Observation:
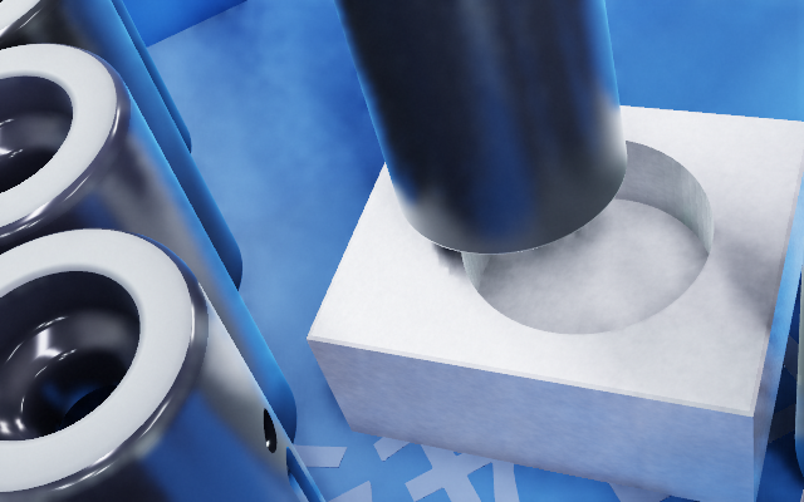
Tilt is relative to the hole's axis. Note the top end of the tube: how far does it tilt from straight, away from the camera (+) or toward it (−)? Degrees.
7.0°
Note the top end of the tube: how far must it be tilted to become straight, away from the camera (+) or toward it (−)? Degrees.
-7.0°
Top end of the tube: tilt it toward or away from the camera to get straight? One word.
toward
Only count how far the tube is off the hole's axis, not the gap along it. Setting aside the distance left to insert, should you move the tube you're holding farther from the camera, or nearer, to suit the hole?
Nearer
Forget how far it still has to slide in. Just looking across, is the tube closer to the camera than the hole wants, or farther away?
farther away
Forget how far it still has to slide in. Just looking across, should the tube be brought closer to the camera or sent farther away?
closer
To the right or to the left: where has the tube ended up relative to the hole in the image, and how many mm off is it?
To the left, 13.5 mm
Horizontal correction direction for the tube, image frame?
right
